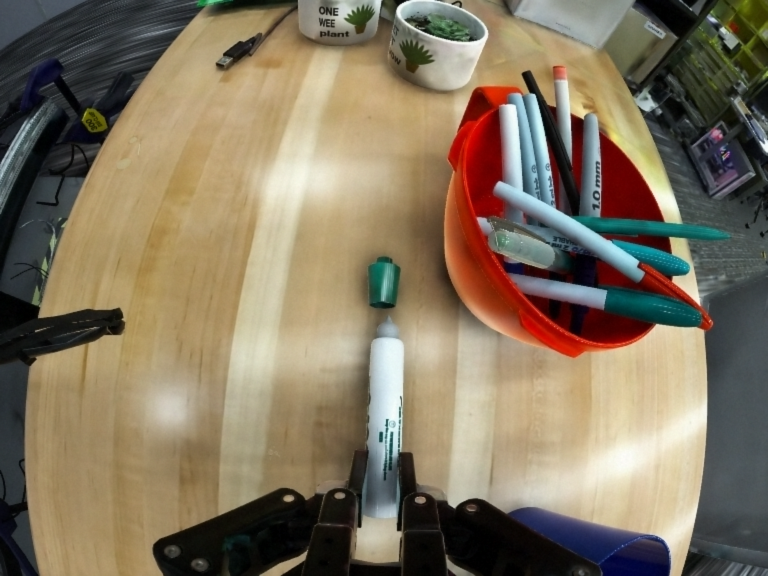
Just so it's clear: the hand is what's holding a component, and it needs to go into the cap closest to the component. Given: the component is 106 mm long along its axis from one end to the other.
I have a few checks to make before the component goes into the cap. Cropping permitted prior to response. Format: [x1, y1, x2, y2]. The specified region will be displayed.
[330, 290, 440, 400]
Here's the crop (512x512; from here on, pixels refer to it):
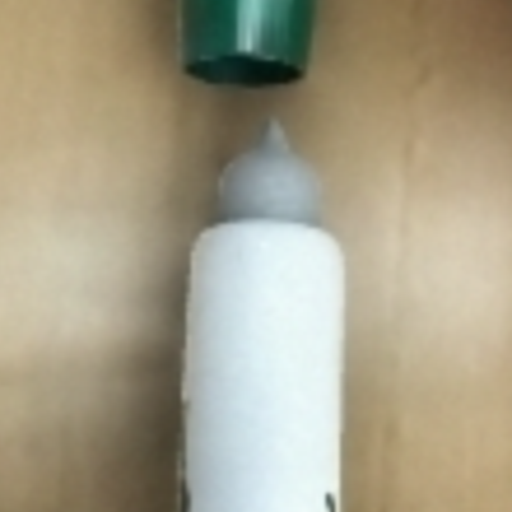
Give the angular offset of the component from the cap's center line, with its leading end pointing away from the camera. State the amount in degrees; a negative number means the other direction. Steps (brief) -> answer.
If it were straight, the component would be seen about 78° from end-on
It's seen about 68° from end-on
Its back end leans 78 - 68 = 10° toward the camera, so its leading end points away from the camera
Final answer: 10
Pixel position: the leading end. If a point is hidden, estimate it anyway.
(272, 119)
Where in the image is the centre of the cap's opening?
(244, 72)
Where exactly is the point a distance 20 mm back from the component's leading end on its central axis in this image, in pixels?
(266, 283)
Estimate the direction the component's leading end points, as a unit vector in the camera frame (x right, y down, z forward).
[0.04, -0.90, 0.44]
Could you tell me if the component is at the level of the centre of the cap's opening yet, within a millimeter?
no
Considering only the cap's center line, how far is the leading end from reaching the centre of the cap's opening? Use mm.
5.7 mm
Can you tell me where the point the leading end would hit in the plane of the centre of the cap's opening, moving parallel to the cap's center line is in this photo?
(274, 73)
